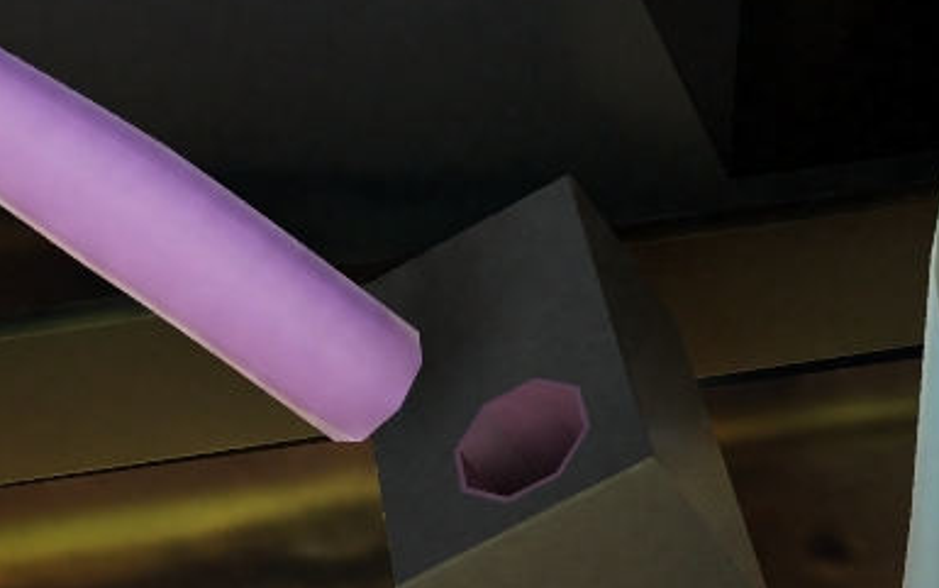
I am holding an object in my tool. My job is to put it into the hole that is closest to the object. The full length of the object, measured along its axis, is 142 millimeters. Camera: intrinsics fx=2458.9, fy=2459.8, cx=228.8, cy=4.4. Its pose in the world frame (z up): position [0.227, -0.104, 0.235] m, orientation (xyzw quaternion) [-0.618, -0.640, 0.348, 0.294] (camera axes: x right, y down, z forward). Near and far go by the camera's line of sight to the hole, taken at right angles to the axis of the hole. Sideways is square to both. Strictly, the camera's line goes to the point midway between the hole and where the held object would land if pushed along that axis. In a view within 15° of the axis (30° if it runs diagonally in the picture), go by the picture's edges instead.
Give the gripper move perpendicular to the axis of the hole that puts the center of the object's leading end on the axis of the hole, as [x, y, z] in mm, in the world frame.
[0.8, 7.5, 4.4]
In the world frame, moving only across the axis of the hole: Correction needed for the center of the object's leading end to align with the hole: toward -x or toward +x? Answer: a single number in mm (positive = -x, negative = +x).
-0.8
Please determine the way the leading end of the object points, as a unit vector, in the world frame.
[0.04, 0.71, -0.70]
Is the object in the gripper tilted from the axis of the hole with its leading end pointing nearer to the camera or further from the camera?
Nearer
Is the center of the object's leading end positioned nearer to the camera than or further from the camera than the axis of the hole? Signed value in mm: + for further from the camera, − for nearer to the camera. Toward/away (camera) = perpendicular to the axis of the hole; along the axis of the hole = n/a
4.6
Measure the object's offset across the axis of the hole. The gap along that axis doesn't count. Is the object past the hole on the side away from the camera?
Yes
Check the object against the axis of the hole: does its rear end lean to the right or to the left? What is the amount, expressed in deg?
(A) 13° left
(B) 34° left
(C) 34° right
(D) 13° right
A
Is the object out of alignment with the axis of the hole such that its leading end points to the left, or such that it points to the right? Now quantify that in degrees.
13° right
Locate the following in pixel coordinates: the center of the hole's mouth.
[520, 439]
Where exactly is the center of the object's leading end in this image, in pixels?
[377, 386]
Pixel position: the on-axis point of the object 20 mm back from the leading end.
[219, 270]
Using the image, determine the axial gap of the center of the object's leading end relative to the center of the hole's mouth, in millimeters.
12.1
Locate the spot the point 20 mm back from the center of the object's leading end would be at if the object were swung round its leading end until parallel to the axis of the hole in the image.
[262, 249]
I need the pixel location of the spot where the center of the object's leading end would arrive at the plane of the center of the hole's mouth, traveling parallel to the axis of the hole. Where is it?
[441, 464]
